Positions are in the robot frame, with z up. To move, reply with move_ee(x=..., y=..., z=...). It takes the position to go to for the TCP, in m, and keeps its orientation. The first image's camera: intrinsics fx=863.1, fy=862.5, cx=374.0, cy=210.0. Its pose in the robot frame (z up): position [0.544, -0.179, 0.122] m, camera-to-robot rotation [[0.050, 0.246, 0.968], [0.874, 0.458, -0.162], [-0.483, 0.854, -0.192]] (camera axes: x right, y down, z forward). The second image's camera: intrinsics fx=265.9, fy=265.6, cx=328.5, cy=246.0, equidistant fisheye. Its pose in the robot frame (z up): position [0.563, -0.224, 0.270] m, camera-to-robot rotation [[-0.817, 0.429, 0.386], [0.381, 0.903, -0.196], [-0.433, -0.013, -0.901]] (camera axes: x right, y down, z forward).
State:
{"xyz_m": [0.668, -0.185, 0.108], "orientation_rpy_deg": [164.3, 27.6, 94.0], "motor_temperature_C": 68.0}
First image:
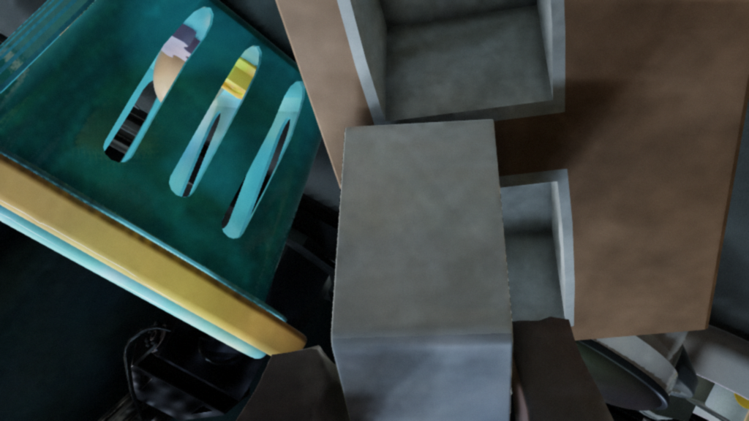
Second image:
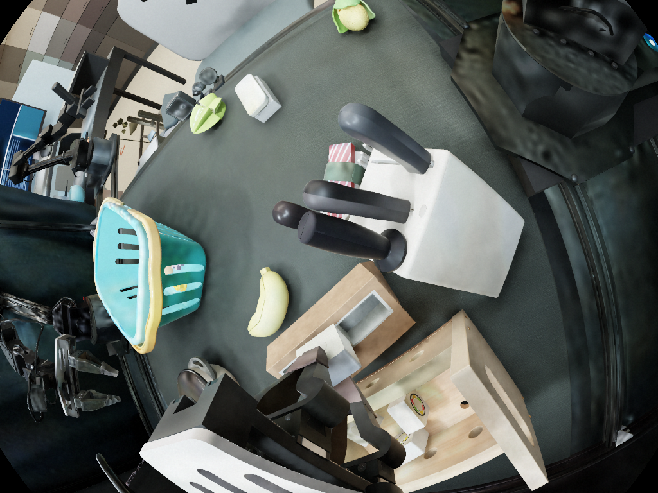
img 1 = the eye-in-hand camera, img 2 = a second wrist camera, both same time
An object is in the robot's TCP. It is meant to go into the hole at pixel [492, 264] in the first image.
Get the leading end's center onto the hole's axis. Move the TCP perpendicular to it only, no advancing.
move_ee(x=0.686, y=-0.170, z=0.110)

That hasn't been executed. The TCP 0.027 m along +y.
move_ee(x=0.668, y=-0.158, z=0.108)
